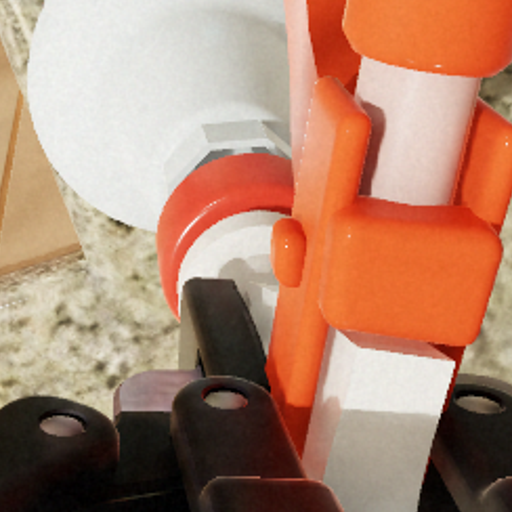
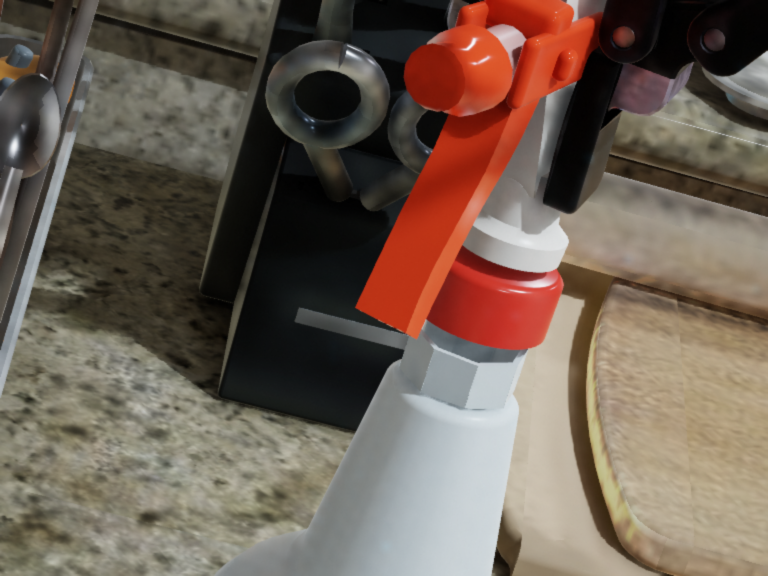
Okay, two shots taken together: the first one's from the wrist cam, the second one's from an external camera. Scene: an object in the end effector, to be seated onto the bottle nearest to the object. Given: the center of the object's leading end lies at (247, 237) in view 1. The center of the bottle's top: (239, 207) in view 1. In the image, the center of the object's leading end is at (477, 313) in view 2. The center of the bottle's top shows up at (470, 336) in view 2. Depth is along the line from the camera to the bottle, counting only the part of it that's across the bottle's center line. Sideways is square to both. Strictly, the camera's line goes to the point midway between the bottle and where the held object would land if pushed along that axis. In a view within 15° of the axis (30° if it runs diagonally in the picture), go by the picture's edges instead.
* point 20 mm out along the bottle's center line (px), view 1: (255, 251)
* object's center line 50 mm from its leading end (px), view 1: (295, 392)
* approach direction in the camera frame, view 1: [0.04, -0.37, 0.93]
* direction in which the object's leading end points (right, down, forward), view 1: [0.05, -0.41, 0.91]
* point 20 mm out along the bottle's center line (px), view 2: (495, 260)
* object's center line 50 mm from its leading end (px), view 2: (545, 116)
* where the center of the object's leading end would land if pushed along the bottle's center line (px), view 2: (472, 328)
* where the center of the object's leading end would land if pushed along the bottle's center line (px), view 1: (244, 229)
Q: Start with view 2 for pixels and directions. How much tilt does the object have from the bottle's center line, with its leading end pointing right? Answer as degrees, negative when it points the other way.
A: -1
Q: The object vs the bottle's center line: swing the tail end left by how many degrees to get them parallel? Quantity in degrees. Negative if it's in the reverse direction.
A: 1
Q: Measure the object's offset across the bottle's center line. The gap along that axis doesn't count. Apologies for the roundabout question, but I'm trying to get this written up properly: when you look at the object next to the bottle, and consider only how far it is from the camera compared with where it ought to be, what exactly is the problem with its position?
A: It's too far from the camera
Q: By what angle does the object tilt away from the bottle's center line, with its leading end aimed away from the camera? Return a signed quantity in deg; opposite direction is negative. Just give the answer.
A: -2
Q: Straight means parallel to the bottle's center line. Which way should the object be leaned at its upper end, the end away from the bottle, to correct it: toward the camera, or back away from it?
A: Toward the camera
